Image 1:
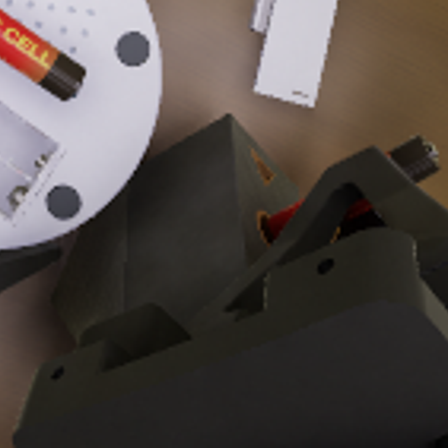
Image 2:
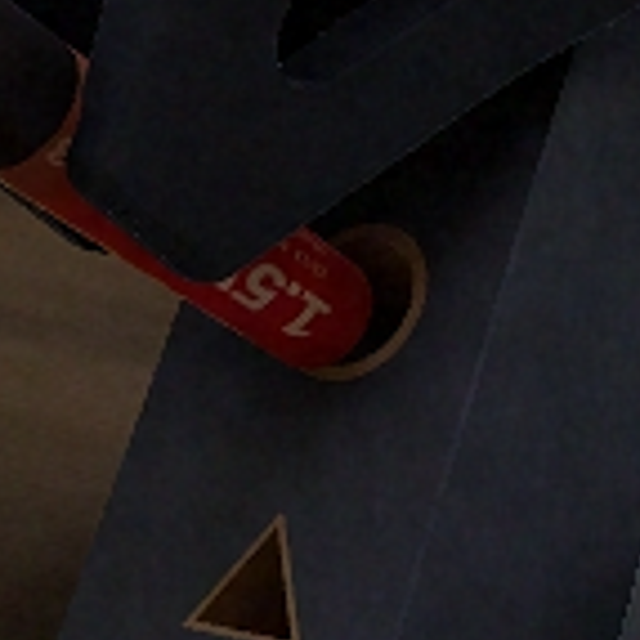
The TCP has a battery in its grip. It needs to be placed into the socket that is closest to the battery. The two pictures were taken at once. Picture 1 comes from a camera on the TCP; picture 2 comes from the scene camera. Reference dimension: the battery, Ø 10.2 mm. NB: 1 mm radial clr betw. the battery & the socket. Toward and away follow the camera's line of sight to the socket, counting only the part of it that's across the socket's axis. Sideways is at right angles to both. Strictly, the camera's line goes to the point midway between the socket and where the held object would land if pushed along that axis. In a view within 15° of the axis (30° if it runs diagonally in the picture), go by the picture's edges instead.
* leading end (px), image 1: [278, 235]
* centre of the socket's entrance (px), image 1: [273, 236]
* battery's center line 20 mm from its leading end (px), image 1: [347, 198]
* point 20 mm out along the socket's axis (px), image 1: [343, 198]
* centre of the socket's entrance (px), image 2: [353, 300]
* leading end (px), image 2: [325, 317]
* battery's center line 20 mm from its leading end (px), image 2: [167, 207]
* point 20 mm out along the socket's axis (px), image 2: [197, 190]
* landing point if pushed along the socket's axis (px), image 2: [327, 319]
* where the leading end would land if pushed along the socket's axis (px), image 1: [277, 235]

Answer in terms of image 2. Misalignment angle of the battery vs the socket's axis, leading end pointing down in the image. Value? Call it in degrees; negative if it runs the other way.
+1

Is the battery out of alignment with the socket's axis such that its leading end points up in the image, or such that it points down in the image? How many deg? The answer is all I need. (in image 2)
1° down

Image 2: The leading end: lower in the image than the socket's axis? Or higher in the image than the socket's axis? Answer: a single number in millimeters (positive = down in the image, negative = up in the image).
+2.5

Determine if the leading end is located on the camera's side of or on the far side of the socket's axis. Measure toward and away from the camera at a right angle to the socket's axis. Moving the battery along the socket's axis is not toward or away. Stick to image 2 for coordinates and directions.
far side

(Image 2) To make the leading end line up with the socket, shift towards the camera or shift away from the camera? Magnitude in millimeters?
1.1 mm towards
